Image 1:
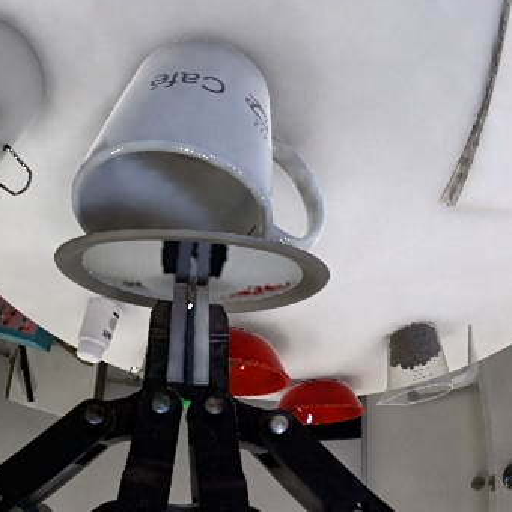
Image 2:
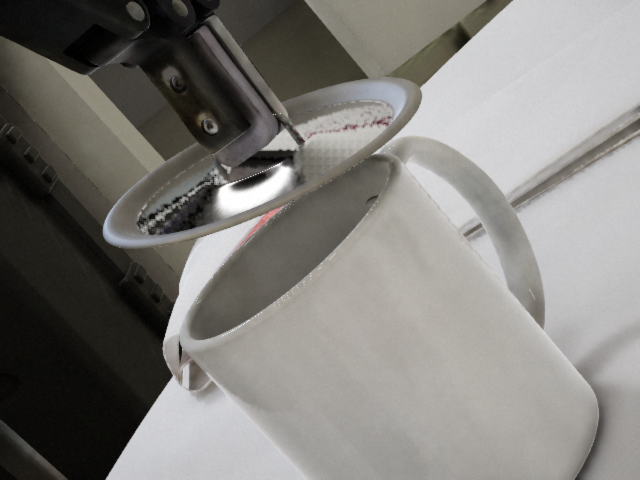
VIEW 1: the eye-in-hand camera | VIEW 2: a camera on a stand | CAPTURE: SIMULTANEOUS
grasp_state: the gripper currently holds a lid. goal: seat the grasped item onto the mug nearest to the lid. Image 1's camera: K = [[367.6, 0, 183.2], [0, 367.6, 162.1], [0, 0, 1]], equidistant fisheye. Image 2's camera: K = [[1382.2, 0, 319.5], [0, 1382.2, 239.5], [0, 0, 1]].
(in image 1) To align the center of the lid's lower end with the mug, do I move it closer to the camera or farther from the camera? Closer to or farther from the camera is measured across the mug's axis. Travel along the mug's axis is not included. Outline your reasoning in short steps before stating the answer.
Image 1: leading end at [191, 277], mug at [167, 226]
Image 2: leading end at [264, 166], mug at [284, 245]
Let g be the gap along the axis, d the offset away from image 1's camera, and s the offset to the right in image 1
s ≈ 13.1 mm
In image 1 it looks 16.3 mm out along the axis: 0.78 g + 0.62 d - 0.04 s = 16.3
In image 2 it looks 20.9 mm out along the axis: 0.97 g - 0.17 d + 0.18 s = 20.9
Solving: g = 19.6 mm, d = 2.5 mm
Answer: Closer

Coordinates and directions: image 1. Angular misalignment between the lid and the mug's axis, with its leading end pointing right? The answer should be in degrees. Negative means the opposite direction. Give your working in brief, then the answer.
Leading end at [191, 277]
10 mm back along its center line: [189, 303]
If it were straight, that would be at [186, 301]
The difference has a component of 3.2 px right
At about 2.81 px/mm, that's 3.2 / 2.81 = 1.1 mm
Its tail end leans asin(1.1 / 10) = 6° that way, so its leading end points left
Answer: -6

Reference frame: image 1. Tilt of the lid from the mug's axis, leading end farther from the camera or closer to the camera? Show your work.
Leading end at [191, 277]
10 mm back along its center line: [189, 303]
If it were straight, that would be at [186, 301]
The difference has a component of 3.3 px farther from the camera
At about 1.3 px/mm, that's 3.3 / 1.3 = 2.5 mm
Its tail end leans asin(2.5 / 10) = 14° that way, so its leading end points closer to the camera
Answer: Closer
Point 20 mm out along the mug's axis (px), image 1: [156, 267]
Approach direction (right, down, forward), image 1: [0.16, -0.64, 0.75]
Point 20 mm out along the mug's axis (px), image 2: [239, 194]
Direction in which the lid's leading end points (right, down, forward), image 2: [0.40, 0.86, 0.33]
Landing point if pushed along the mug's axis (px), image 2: [307, 216]
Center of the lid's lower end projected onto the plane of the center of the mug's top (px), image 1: [198, 237]

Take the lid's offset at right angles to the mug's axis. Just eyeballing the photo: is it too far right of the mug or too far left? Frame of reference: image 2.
It's too far right.

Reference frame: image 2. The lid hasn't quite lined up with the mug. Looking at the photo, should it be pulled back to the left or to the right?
It should be pulled back to the left.
